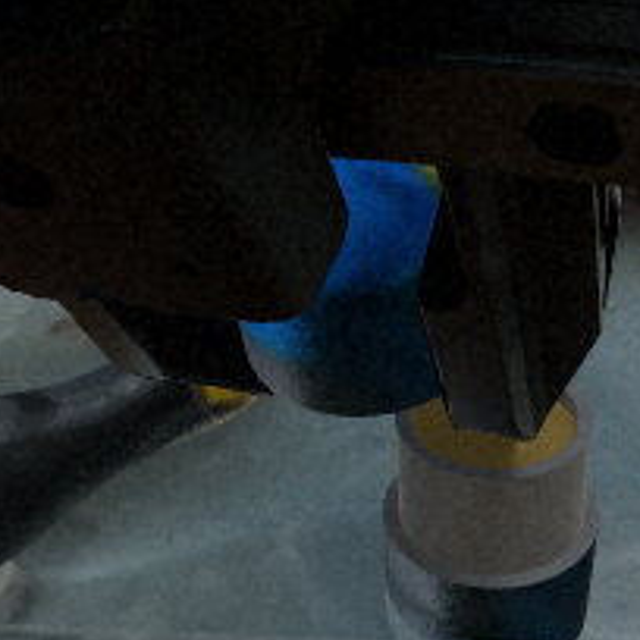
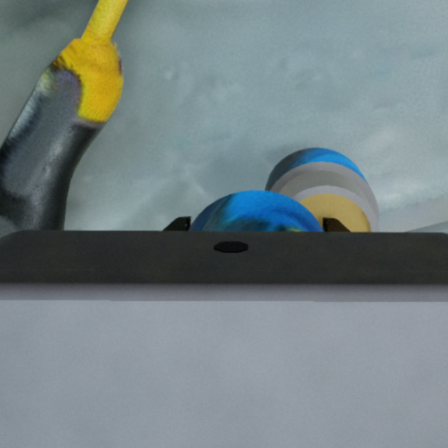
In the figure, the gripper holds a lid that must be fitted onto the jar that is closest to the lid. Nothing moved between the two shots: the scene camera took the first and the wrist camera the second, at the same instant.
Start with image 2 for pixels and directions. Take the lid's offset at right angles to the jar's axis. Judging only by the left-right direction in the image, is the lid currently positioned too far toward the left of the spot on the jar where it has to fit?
Yes

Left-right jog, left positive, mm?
-17.0 mm

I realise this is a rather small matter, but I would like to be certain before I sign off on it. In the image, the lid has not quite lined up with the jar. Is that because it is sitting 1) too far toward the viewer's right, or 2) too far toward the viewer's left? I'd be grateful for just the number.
2

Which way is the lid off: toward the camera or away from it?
Toward the camera, 2.0 mm.

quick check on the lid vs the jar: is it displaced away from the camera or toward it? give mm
toward the camera, 2.0 mm

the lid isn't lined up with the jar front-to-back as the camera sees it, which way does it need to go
back, away from the camera

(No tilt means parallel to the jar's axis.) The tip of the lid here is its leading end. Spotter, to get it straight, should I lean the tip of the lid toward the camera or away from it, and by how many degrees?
Away from the camera, 12°

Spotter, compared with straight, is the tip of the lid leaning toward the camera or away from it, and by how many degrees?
Toward the camera, 12°

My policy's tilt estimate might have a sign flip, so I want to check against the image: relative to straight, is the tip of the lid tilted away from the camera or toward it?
The tip is tilted toward the camera.
